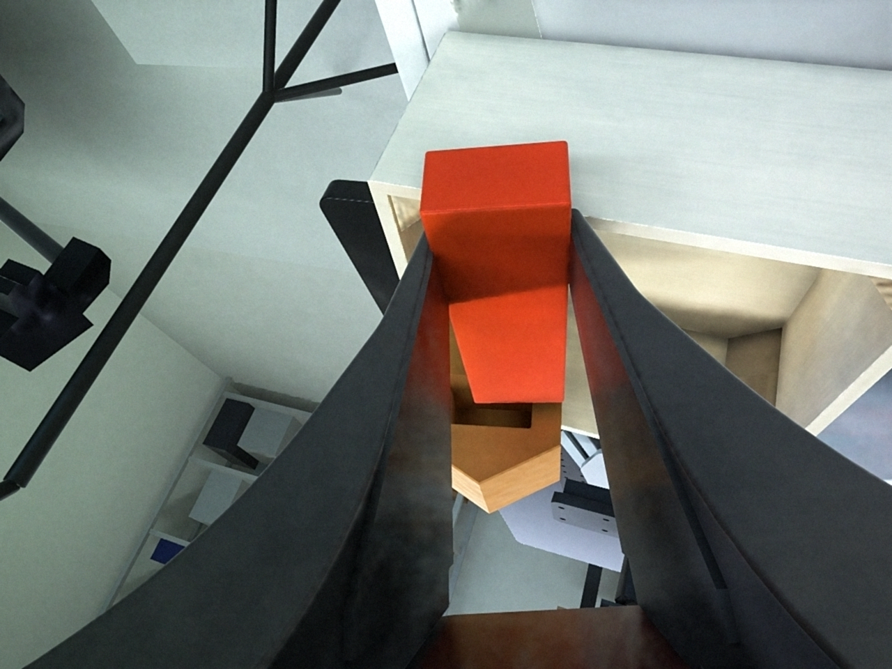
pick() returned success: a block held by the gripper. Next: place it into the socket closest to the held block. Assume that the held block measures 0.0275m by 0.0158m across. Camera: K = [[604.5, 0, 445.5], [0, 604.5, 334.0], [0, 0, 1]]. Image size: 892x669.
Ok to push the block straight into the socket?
No. Roll the block 3.7° clockwise, as seen from its tail end. Move the block 11 mm to the left and 2 mm toward the viewer. Then guide it straight in.
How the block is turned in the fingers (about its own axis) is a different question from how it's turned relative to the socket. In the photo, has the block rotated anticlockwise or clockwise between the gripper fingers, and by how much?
It has rotated 5.0° clockwise between the fingers.
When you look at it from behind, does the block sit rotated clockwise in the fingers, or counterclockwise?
clockwise
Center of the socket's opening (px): (486, 400)
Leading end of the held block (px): (518, 380)
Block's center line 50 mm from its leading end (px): (508, 293)
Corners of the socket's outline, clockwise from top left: (445, 374), (533, 377), (531, 428), (438, 423)
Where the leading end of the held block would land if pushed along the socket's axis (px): (519, 388)
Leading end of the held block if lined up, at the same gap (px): (485, 392)
